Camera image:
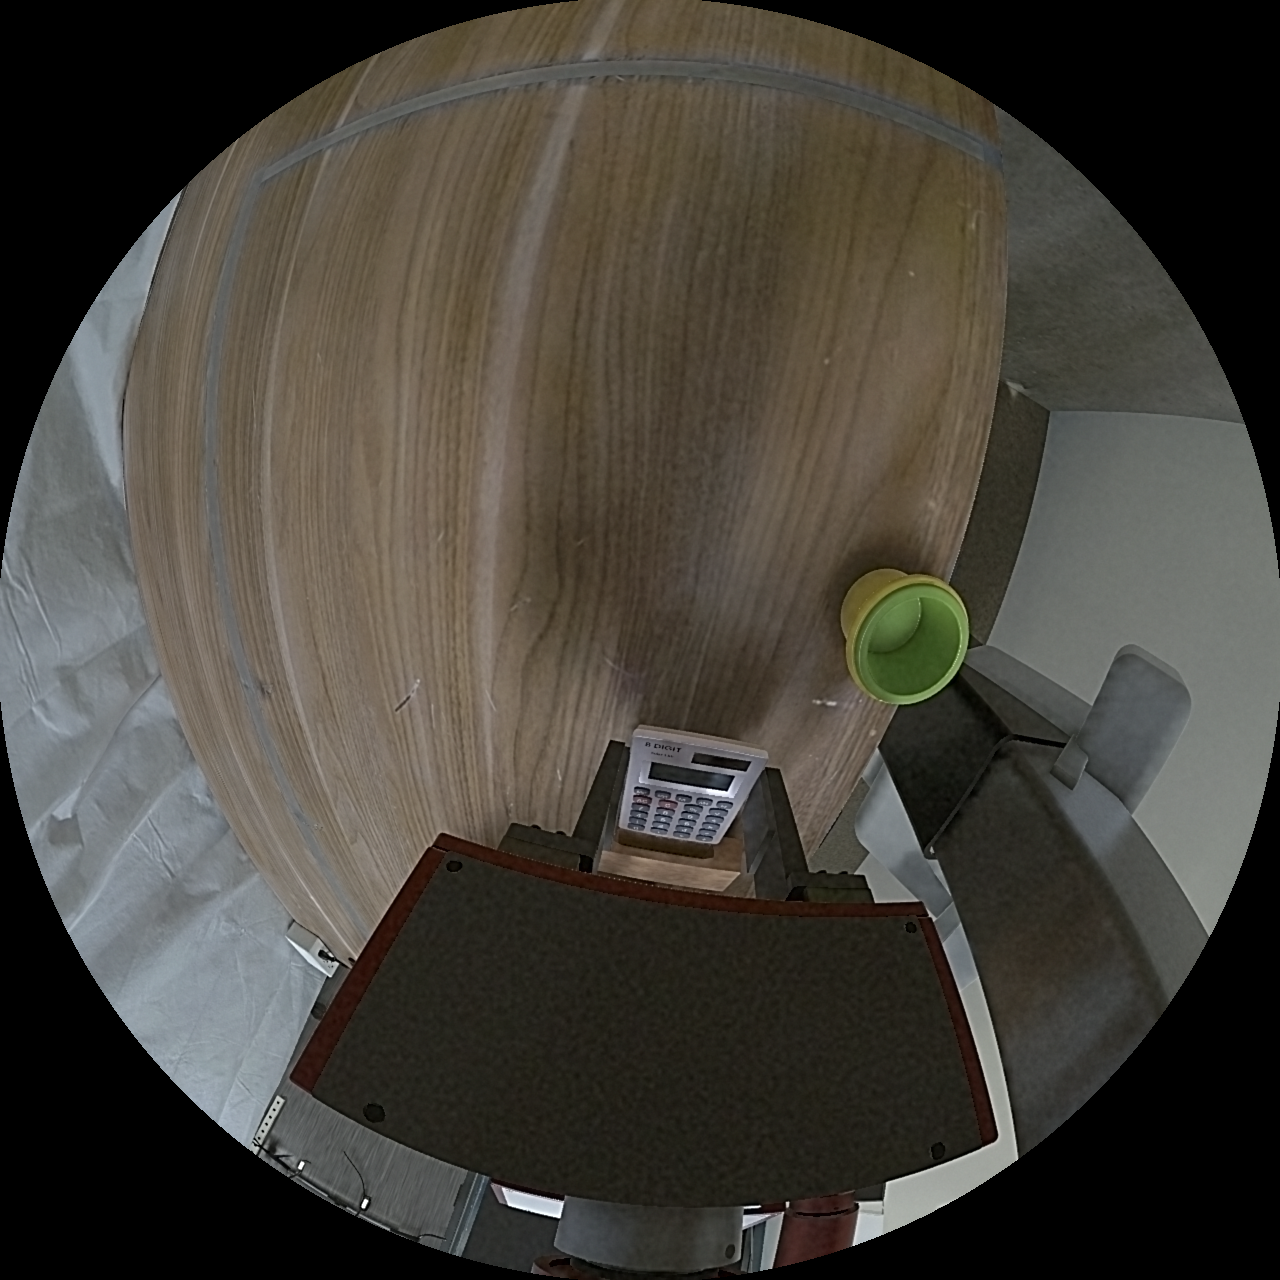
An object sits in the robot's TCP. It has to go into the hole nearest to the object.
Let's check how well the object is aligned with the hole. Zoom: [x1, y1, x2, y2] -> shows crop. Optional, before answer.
[590, 690, 780, 880]
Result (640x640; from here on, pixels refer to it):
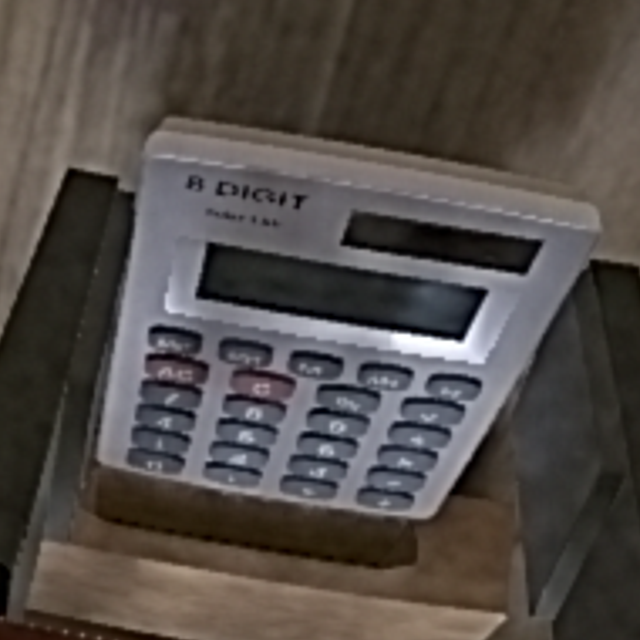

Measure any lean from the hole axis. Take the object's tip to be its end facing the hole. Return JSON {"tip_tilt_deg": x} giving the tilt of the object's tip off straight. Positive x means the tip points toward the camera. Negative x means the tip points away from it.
{"tip_tilt_deg": 4}

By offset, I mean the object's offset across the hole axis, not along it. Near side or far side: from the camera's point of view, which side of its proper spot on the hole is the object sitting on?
Far side

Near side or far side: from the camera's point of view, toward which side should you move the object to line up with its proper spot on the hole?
Near side

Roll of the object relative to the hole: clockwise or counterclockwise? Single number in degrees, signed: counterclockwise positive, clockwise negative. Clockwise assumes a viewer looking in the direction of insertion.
1
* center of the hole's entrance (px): (250, 520)
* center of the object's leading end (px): (265, 481)
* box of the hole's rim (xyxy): [79, 465, 417, 568]
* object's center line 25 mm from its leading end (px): (291, 412)
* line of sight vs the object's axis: 26°
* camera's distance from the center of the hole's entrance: 25.4 cm
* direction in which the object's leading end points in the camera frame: [-0.10, 0.75, 0.65]
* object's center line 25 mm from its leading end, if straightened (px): (286, 421)
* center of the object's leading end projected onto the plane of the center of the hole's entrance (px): (258, 498)
